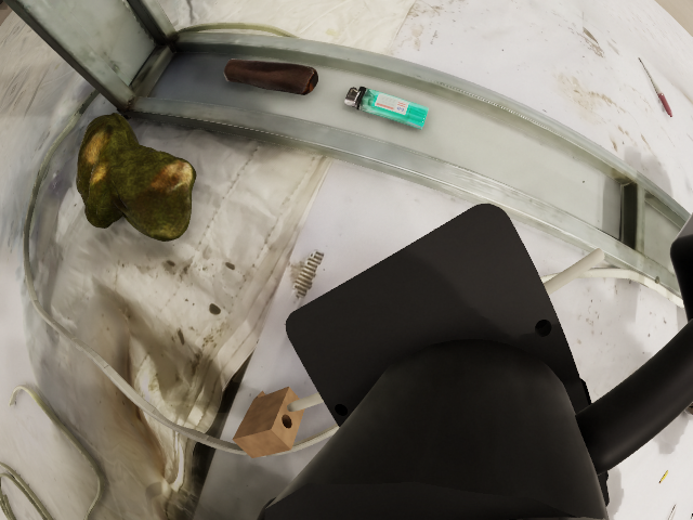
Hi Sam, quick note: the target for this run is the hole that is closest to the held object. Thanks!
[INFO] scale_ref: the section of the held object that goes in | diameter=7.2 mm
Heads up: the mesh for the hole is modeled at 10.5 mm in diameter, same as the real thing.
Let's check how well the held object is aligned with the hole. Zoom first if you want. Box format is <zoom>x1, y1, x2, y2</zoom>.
<zoom>250, 360, 360, 470</zoom>
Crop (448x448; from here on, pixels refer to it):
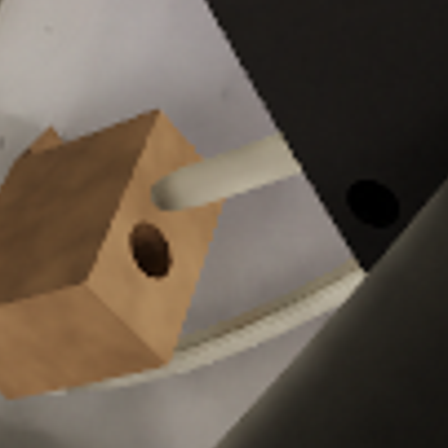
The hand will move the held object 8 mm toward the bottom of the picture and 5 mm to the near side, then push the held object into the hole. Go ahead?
Not yet. Tilt the held object's rear end 3° to the far side, pivoting on its leading end. Then make that move, and slide it straight in.
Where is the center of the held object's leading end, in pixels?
(156, 198)
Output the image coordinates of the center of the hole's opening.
(150, 250)
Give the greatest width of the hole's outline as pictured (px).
62
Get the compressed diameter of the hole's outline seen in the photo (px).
37
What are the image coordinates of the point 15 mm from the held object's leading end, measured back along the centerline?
(222, 176)
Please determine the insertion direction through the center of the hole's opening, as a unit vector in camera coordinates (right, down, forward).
[-0.84, 0.48, 0.25]
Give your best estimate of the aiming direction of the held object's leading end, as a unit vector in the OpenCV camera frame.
[-0.82, 0.49, 0.31]
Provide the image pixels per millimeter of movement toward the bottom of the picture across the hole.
5.8
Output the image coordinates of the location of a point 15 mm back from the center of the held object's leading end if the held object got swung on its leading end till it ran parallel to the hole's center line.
(225, 174)
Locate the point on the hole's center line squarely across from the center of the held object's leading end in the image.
(155, 249)
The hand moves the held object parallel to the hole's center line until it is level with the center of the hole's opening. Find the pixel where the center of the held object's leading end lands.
(152, 199)
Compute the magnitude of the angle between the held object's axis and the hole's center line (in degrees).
3
